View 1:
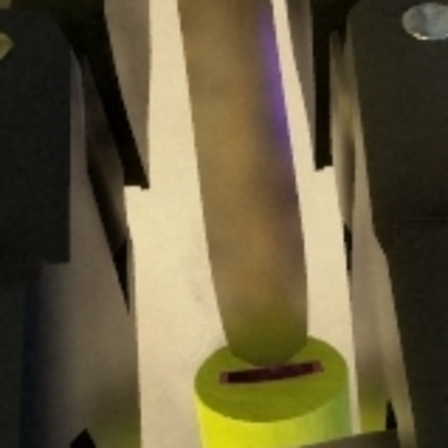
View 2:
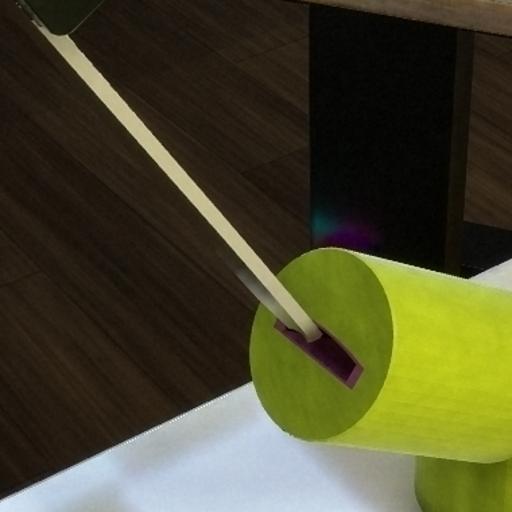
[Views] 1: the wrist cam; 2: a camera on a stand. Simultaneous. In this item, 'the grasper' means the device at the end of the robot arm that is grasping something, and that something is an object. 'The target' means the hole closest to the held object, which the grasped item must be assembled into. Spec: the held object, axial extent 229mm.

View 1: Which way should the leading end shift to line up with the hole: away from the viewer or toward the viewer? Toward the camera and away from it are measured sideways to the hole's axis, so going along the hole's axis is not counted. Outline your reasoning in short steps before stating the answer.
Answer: View 1: leading end at (270, 361), hole at (270, 373)
View 2: leading end at (305, 331), hole at (318, 343)
Let g be the gap along the axis, d the offset away from view 1's camera, and s the offset to the right in view 1
s ≈ 0.2 mm
In view 1 it looks 2.6 mm out along the axis: 0.82 g + 0.57 d = 2.6
In view 2 it looks -1.6 mm across the axis (down is positive): 0.92 d - 0.38 s = -1.6
Solving: g = 4.3 mm, d = -1.7 mm
So: Away

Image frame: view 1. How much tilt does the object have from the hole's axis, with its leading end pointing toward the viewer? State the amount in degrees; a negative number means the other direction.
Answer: -25
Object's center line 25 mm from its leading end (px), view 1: (261, 295)
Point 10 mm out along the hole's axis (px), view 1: (266, 335)
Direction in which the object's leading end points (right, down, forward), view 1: [0.04, 0.60, 0.80]
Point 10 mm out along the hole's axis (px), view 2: (279, 336)
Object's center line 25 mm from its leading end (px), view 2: (241, 257)
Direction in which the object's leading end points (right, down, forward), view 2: [0.46, 0.56, 0.69]
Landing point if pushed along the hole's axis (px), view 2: (322, 334)
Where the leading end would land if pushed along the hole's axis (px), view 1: (272, 378)
